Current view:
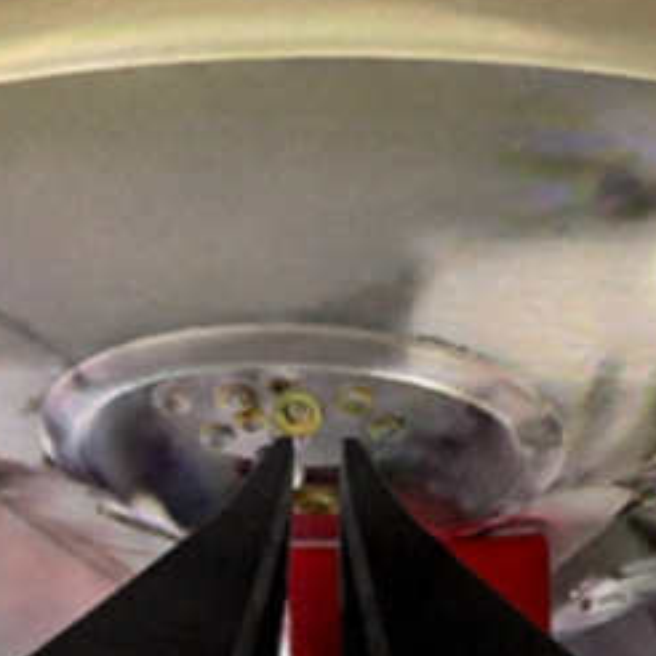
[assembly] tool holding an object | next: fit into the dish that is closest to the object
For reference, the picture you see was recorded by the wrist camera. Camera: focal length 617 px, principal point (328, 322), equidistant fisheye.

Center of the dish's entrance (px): (300, 488)
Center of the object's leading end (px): (317, 492)
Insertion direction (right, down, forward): [0.02, -0.80, 0.60]
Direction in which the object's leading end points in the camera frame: [0.02, -0.81, 0.59]
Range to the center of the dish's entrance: 13.3 cm
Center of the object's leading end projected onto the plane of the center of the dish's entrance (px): (317, 480)
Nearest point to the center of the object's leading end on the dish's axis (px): (299, 500)
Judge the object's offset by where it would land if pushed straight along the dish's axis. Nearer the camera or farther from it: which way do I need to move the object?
Farther from it.
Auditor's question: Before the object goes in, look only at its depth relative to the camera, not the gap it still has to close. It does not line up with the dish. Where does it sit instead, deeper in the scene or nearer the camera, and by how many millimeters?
Nearer the camera, 5.0 mm
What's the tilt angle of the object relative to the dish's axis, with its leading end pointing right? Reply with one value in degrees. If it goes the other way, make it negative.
0
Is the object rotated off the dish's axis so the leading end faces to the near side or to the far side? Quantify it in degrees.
1° to the near side
